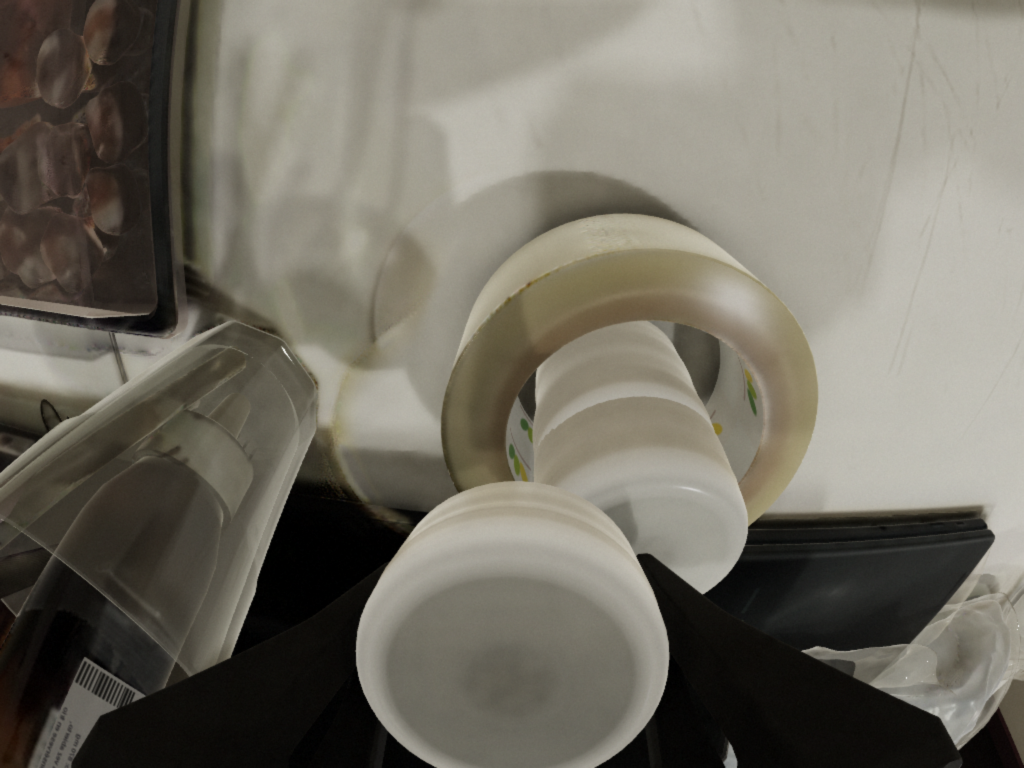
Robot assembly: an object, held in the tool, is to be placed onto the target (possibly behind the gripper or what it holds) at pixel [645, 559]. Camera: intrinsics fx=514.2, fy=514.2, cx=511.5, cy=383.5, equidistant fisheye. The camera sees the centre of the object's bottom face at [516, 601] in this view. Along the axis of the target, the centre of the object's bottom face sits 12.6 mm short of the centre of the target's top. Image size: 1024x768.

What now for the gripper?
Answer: Tilt the object's tail end 3° to the left and 27° further from the camera, pivoting on its leading end. Shift the object 29 mm to the right and 5 mm further from the camera. Then slide it straight on.
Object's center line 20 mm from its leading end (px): [512, 649]
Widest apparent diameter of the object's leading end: 247 px
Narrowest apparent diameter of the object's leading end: 216 px
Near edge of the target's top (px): [649, 480]
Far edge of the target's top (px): [641, 618]
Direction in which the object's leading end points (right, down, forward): [0.04, -0.04, 1.00]
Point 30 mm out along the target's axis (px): [665, 670]
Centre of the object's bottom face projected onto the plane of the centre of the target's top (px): [519, 557]
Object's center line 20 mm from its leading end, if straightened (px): [512, 682]
